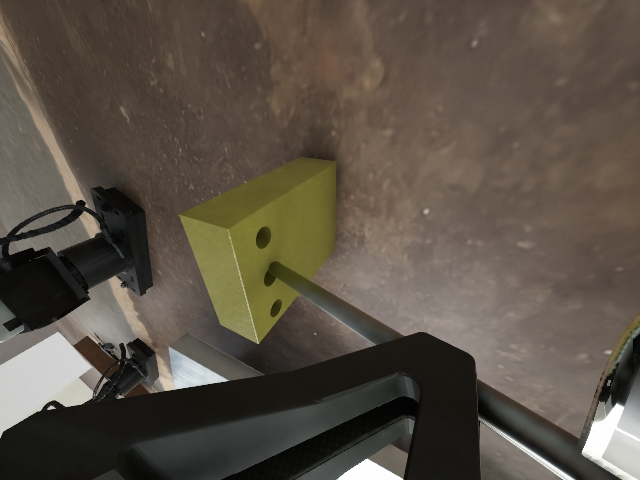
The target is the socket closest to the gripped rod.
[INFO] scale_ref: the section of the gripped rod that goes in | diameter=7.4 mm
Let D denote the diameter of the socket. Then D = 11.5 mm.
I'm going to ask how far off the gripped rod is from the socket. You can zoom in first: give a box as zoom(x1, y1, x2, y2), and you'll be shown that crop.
zoom(240, 220, 340, 320)
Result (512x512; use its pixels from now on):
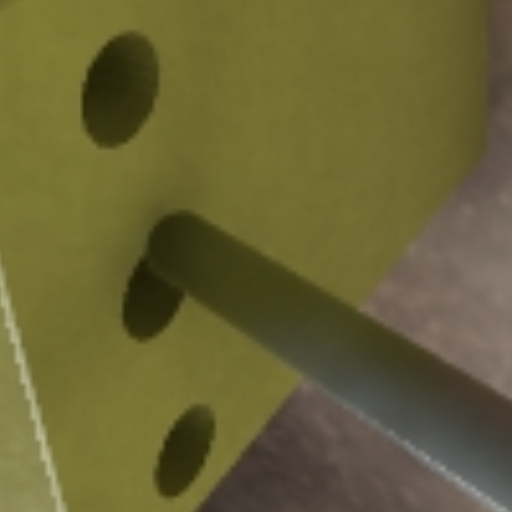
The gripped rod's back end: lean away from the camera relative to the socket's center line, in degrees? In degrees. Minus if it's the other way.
-27
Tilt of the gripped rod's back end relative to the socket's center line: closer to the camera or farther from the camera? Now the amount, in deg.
closer, 27°
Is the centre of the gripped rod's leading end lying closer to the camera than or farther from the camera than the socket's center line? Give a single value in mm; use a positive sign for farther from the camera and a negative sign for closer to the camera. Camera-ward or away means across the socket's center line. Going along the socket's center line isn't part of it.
-2.7
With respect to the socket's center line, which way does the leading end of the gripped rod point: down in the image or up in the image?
up
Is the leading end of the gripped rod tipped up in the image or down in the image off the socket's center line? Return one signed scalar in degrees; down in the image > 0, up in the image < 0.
-8
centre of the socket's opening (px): (157, 289)
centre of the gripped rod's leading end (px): (173, 242)
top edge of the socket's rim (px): (177, 238)
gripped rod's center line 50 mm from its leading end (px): (472, 434)
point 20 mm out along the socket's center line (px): (317, 348)
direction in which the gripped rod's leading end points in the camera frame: [-0.59, -0.20, 0.78]
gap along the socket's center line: 1.5 mm
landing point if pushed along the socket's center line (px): (162, 238)
